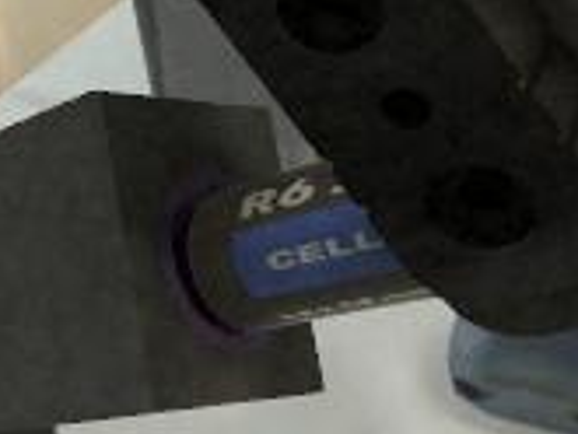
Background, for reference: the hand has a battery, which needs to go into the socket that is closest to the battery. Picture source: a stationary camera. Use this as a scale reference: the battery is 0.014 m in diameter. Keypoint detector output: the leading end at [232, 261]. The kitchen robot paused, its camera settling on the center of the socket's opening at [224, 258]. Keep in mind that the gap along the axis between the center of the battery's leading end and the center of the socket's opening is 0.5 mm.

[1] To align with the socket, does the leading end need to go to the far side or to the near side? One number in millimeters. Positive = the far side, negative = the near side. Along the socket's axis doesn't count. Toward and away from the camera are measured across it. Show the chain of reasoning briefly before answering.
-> Leading end at [232, 261], socket at [224, 258]
Gap along the axis ≈ 0.5 mm
Pushed straight in, it lands at [228, 262]
Its miss has a component of 2.4 px to the far side
Scale that way ≈ 6.38 px/mm
Offset = 2.4 / 6.38 = 0.4 mm
So: -0.4
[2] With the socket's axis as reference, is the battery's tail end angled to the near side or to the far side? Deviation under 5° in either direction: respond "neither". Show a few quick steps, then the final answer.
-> If it were straight, the battery would be seen about 53° from end-on
It's seen about 54° from end-on
Its tail end leans 54 - 53 = 1° to the far side, so its leading end points to the near side
So: neither
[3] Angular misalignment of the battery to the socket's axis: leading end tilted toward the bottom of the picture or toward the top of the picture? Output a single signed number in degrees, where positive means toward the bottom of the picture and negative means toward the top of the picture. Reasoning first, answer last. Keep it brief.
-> Leading end at [232, 261]
10 mm back along its center line: [321, 240]
If it were straight, that would be at [321, 240]
The difference has a component of 0.2 px toward the top of the picture
At about 11.02 px/mm, that's 0.2 / 11.02 = 0.0 mm
Its tail end leans asin(0.0 / 10) = 0° that way
So: 0
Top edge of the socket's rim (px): [204, 185]
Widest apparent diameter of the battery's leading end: 143 px
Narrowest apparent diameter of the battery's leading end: 88 px
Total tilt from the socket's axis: 0°
